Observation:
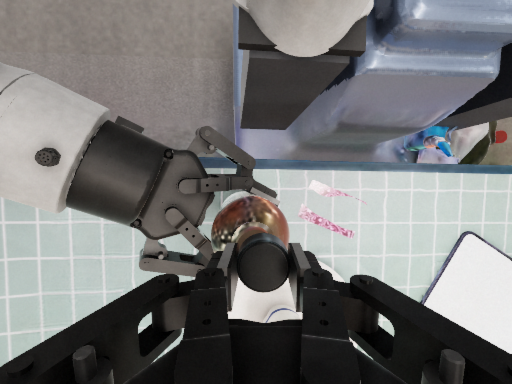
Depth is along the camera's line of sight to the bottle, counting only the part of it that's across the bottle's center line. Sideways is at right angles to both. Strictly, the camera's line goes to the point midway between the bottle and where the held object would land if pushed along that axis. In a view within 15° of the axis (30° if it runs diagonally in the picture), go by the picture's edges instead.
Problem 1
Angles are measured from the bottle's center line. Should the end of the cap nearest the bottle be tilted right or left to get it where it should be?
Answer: left

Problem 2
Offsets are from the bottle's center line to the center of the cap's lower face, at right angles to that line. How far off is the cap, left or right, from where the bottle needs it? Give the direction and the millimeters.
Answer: 2.8 mm right

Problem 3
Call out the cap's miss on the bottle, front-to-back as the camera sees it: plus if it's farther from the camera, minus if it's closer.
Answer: +4.7 mm

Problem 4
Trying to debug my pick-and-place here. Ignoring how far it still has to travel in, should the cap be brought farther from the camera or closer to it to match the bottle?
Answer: Closer

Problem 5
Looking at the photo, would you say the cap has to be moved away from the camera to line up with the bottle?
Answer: No
